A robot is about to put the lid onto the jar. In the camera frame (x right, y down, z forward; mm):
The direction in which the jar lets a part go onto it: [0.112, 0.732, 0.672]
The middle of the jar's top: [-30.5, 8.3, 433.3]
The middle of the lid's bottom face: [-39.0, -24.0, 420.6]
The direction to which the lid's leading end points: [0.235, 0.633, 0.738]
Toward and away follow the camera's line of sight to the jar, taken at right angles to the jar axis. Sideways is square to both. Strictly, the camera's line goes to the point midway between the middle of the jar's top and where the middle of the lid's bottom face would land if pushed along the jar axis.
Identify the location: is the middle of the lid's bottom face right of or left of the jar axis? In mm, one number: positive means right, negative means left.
-2.2
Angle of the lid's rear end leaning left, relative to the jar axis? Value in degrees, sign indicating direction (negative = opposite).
+8.4
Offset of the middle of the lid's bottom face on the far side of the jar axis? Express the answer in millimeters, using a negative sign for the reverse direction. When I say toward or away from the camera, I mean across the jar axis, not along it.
+13.2
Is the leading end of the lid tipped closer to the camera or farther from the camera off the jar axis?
farther
